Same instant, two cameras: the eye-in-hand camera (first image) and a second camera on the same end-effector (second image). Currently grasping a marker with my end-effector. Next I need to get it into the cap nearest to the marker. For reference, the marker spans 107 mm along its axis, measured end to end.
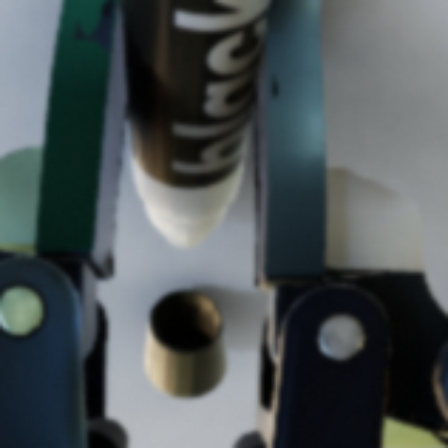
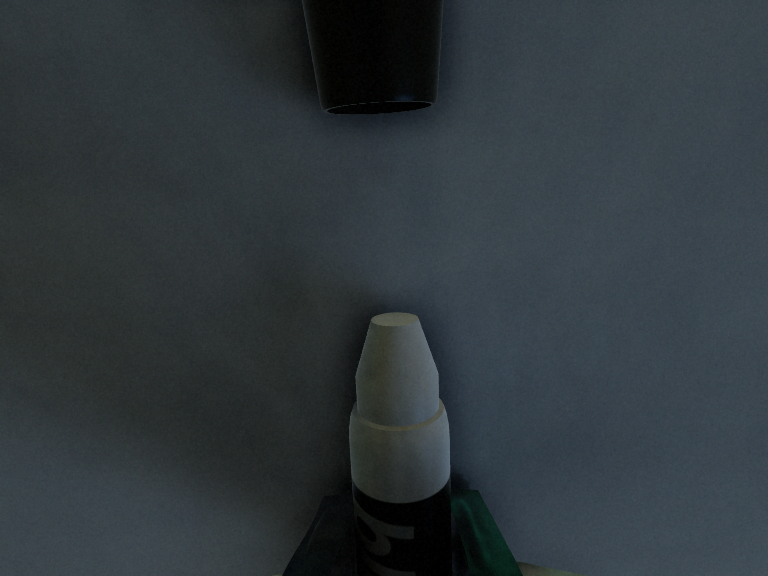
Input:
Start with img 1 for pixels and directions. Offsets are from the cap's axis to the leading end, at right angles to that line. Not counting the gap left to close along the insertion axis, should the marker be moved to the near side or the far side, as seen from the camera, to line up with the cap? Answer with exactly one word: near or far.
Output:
near
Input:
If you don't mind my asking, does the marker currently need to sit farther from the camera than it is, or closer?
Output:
closer
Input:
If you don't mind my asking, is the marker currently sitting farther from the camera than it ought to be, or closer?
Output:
farther
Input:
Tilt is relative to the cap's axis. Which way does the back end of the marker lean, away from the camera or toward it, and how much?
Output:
Toward the camera, 5 degrees.
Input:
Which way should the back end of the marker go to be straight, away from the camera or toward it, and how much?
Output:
Away from the camera, 5 degrees.
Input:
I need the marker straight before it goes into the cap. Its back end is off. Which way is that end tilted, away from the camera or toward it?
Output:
Toward the camera.
